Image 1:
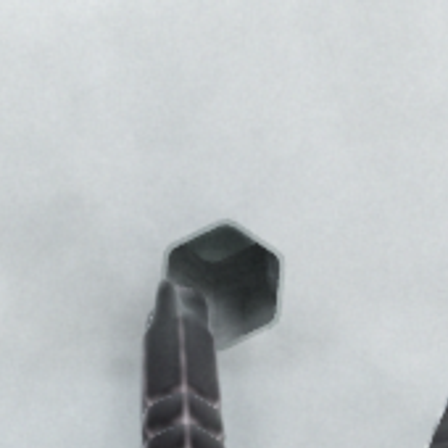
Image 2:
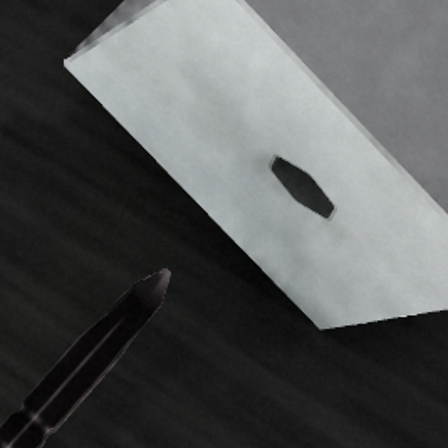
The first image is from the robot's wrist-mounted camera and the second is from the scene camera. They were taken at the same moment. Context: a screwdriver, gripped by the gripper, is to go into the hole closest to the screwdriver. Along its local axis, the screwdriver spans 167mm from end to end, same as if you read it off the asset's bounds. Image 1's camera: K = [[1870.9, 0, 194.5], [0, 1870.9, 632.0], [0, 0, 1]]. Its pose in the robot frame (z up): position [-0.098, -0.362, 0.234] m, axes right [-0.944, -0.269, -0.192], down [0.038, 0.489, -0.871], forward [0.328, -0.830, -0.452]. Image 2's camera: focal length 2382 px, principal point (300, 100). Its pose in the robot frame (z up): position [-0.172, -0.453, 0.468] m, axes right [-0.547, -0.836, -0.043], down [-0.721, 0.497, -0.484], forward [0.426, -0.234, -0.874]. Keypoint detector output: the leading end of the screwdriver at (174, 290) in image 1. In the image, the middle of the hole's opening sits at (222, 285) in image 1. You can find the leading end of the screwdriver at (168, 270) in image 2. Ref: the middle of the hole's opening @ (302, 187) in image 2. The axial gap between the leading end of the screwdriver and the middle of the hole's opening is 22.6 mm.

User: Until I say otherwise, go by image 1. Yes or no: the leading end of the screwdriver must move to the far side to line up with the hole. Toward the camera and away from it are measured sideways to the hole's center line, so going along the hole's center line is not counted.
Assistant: Yes
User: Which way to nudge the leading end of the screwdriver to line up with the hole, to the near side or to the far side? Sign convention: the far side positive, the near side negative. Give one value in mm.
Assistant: +6.7
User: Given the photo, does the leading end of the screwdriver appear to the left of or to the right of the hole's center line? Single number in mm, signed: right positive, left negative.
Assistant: -4.1
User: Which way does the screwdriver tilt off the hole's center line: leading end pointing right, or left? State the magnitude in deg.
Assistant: 1° left
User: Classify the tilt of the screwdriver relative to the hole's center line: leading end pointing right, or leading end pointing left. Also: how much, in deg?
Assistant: 1° left
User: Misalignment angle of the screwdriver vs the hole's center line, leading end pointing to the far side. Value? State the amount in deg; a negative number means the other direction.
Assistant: -4
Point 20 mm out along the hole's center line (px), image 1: (228, 356)
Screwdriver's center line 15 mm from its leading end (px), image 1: (178, 363)
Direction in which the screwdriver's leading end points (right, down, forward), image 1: [-0.03, -0.52, 0.86]
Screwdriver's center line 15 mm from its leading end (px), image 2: (91, 357)
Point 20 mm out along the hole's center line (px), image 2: (204, 293)
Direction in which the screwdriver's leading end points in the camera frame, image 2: [0.64, -0.72, 0.28]
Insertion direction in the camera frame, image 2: [0.65, -0.68, 0.35]
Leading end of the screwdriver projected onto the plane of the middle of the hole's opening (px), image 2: (282, 149)
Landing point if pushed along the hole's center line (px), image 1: (174, 216)
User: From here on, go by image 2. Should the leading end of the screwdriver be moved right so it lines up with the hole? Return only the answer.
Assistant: Yes
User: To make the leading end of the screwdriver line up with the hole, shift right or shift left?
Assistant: Right
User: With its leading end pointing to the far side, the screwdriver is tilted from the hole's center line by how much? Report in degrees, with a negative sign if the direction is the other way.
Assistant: -4
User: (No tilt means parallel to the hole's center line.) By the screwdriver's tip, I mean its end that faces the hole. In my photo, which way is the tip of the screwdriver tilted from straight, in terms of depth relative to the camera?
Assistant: Toward the camera
